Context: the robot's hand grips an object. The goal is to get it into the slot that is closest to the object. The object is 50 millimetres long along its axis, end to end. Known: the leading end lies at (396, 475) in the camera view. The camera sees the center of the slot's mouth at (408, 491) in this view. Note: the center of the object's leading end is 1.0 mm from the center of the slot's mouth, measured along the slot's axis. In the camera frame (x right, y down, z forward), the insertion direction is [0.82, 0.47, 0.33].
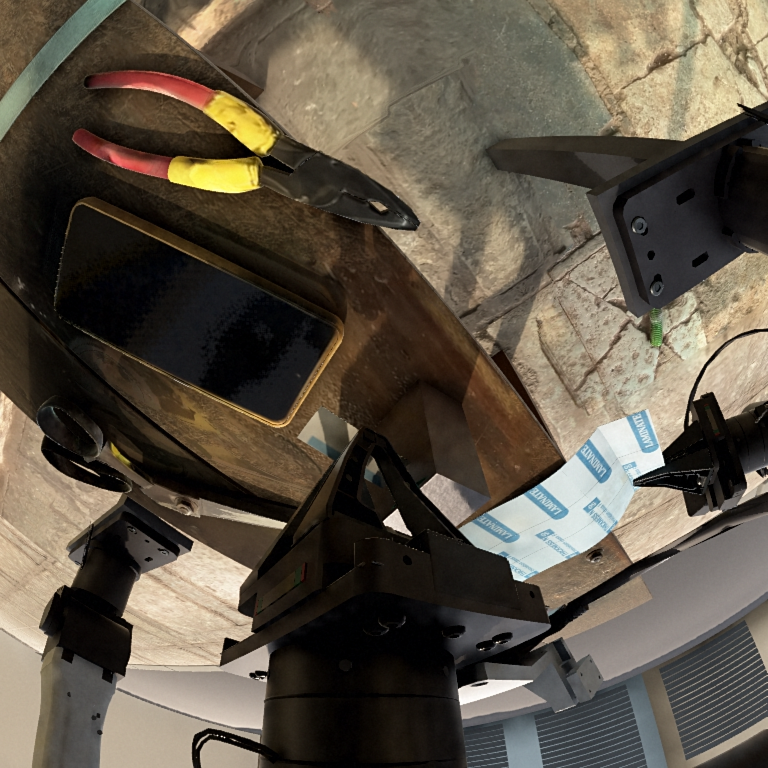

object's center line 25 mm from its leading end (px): (354, 449)
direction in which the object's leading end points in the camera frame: [0.80, 0.55, 0.24]
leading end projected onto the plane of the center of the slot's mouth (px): (398, 475)

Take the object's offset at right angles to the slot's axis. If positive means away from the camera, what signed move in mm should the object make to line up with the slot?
-15.4 mm

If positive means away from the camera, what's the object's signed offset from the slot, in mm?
+15.4 mm

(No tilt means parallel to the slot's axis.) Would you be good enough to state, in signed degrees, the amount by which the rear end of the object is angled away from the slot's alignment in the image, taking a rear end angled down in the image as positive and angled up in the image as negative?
-6°

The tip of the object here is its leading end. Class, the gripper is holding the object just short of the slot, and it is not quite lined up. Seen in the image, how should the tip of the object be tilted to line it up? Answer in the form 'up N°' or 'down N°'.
up 6°

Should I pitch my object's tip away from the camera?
Yes.

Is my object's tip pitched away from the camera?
No.

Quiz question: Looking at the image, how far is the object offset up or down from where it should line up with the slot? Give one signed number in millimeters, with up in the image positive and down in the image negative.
+4.8 mm

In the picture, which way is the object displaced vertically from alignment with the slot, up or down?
Up
